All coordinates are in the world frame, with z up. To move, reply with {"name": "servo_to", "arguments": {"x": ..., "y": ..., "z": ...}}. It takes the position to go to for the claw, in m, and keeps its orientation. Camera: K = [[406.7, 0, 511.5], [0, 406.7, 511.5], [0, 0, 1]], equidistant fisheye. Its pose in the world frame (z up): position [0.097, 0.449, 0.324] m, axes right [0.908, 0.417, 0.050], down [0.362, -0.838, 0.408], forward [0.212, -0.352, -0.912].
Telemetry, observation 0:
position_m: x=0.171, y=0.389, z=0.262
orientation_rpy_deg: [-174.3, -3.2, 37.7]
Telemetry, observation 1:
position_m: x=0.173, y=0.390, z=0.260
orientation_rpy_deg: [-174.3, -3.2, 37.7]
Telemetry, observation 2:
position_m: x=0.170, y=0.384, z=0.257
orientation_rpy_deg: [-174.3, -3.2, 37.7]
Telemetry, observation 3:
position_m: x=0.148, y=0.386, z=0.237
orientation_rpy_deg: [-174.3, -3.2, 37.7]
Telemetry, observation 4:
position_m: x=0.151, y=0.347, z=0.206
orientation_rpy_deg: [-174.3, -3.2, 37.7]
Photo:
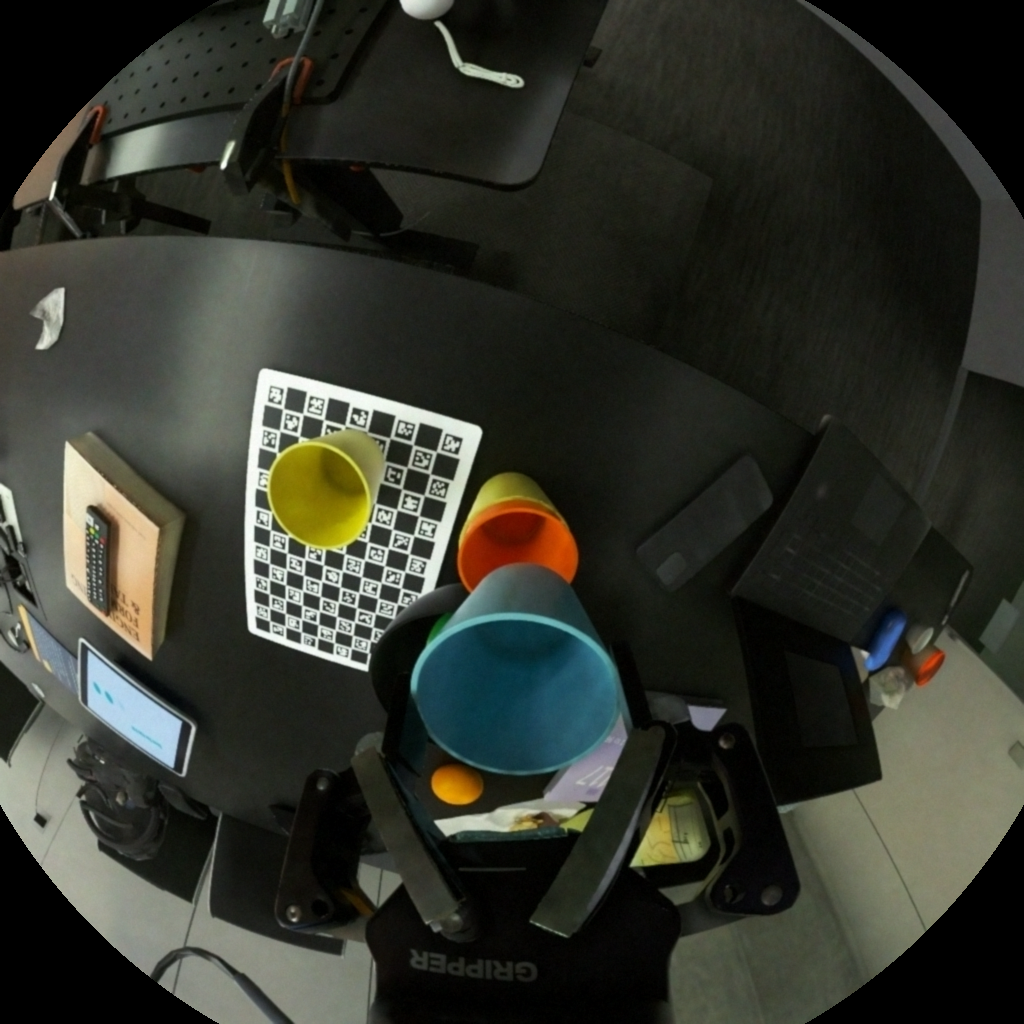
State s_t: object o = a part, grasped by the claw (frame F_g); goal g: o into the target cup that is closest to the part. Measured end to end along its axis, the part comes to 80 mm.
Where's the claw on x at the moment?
0.151 m
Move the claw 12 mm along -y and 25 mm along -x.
{"name": "servo_to", "arguments": {"x": 0.126, "y": 0.335, "z": 0.206}}
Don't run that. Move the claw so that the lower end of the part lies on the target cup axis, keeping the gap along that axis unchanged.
{"name": "servo_to", "arguments": {"x": 0.151, "y": 0.347, "z": 0.206}}
